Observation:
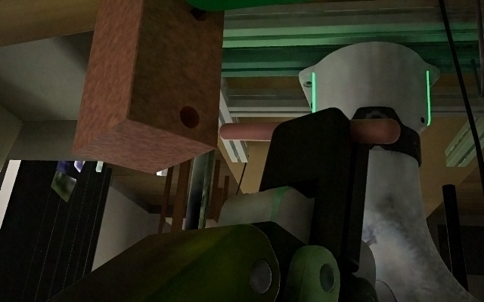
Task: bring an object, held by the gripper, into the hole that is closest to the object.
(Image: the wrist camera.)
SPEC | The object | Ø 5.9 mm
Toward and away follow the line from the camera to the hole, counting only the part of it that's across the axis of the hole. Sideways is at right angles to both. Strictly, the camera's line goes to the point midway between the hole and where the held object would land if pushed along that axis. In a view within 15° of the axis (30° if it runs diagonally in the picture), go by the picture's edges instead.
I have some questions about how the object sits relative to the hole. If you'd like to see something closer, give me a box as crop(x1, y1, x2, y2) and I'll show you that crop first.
crop(160, 80, 300, 220)
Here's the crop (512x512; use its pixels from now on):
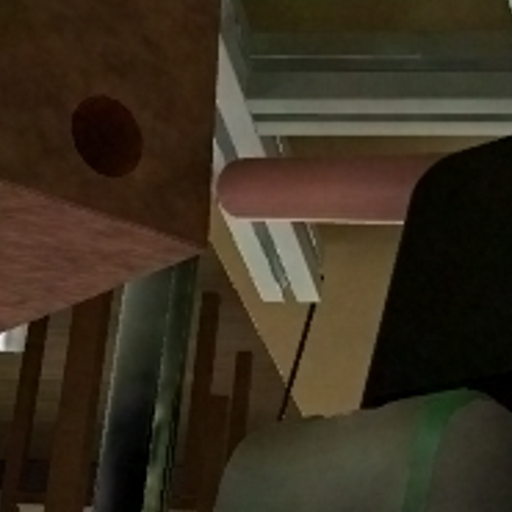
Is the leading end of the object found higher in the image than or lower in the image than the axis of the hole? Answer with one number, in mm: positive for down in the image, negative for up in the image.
9.7
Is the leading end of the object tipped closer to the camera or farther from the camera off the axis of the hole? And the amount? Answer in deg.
farther, 9°
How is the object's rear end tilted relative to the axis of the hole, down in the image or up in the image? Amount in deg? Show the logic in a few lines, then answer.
Leading end at (232, 188)
20 mm back along its center line: (373, 188)
If it were straight, that would be at (378, 124)
The difference has a component of 54.6 px down in the image
At about 11.54 px/mm, that's 54.6 / 11.54 = 4.7 mm
Its rear end leans asin(4.7 / 20) = 14° that way, so its leading end points up in the image
Answer: down, 14°
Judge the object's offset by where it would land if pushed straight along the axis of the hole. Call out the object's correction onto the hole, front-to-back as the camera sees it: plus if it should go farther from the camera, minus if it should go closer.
-5.4 mm
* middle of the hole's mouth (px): (107, 136)
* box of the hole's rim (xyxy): [71, 95, 142, 177]
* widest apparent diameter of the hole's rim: 88 px
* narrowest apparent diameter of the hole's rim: 65 px
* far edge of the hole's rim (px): (137, 123)
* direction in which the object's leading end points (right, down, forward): [-0.64, -0.03, 0.76]
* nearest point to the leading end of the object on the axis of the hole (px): (150, 114)
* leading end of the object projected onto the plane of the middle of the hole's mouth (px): (188, 208)
